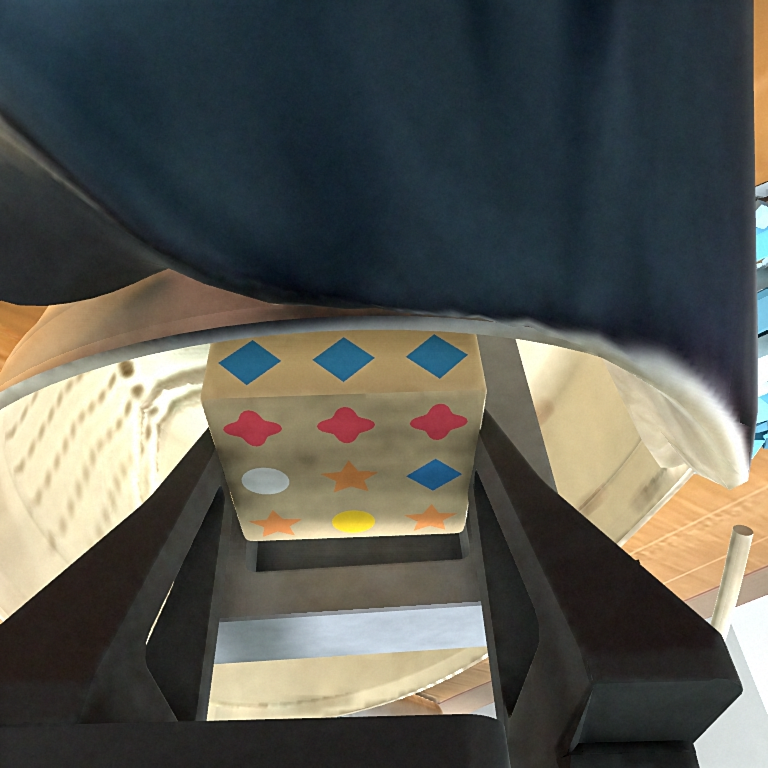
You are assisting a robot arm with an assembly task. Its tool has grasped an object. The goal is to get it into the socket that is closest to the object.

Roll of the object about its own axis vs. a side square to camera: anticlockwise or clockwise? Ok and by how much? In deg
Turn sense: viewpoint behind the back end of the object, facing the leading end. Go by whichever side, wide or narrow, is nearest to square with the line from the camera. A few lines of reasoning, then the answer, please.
Across its leading end, its midline runs from (255, 454) to (452, 447)
Square to the camera, that would run from (254, 458) to (451, 444)
So it's rolled about 3° clockwise
Answer: clockwise, 3°
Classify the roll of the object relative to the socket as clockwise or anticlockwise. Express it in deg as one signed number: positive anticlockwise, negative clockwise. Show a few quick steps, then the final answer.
Across its leading end, its midline runs from (255, 454) to (452, 447)
Matched to the socket, that would run from (254, 456) to (452, 445)
So it's rolled about 1° clockwise
Answer: -1
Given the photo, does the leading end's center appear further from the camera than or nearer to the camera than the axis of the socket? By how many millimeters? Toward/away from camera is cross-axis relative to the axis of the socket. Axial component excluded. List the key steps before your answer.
Leading end at (354, 451), socket at (354, 471)
Gap along the axis ≈ 5.3 mm
Pushed straight in, it lands at (354, 462)
Its miss has a component of 9.0 px further from the camera
Scale that way ≈ 2.9 px/mm
Offset = 9.0 / 2.9 = 3.1 mm
Answer: further, 3.1 mm
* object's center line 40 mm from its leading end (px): (347, 349)
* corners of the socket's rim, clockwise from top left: (258, 399), (444, 389), (471, 558), (244, 572)
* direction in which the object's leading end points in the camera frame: [0.01, 0.67, 0.74]
